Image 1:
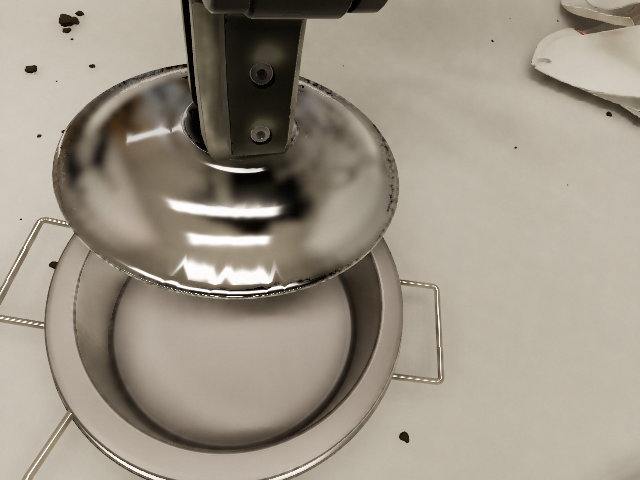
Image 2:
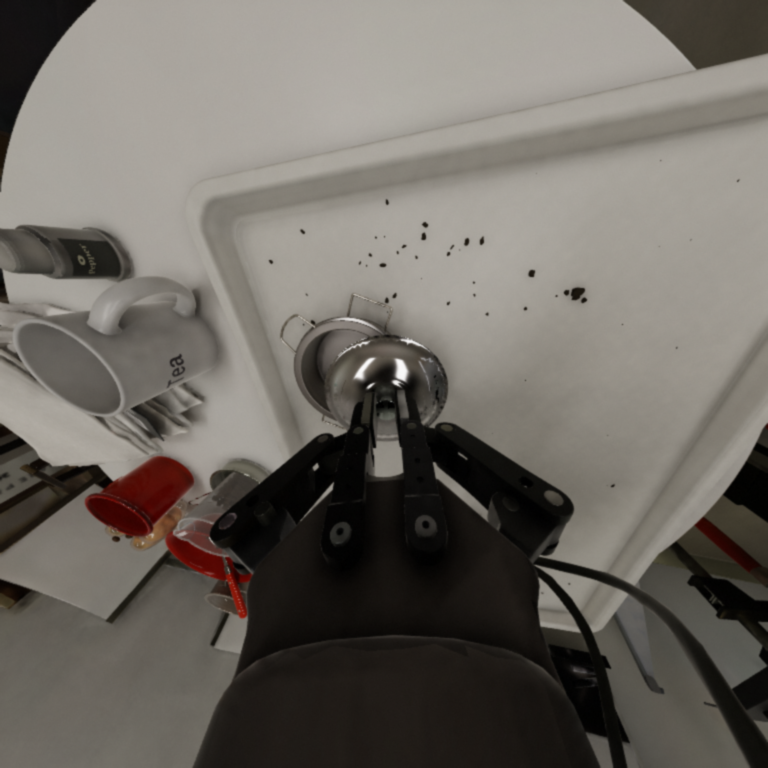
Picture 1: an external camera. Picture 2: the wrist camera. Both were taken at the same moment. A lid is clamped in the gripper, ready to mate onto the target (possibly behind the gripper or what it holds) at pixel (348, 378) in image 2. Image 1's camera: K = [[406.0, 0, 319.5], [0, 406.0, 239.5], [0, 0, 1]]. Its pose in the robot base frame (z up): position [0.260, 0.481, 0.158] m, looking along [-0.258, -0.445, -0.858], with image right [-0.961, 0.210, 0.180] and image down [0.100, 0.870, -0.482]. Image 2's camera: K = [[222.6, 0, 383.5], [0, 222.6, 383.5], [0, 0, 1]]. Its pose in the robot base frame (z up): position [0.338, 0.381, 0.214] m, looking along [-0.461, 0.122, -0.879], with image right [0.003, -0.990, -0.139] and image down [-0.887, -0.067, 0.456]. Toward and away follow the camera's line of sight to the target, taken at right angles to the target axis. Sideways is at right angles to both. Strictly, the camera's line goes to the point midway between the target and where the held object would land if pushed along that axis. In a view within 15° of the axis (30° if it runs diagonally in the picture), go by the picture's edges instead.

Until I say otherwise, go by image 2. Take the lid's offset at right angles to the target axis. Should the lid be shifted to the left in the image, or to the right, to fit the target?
It should be shifted to the left.
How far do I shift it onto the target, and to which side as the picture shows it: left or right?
33.9 mm to the left
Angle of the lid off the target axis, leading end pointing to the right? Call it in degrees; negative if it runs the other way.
-7.6
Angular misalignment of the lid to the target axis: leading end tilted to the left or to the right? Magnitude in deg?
left, 7.6°
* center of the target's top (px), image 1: (239, 285)
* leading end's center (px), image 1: (240, 154)
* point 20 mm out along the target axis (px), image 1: (240, 253)
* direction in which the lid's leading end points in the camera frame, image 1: [-0.17, 0.60, 0.78]
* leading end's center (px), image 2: (386, 394)
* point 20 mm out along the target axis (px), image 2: (340, 389)
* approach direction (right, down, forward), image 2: [0.14, -0.46, 0.88]
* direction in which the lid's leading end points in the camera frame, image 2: [0.00, -0.48, 0.88]
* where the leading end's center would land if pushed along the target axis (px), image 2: (388, 385)
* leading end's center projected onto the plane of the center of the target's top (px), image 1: (239, 184)
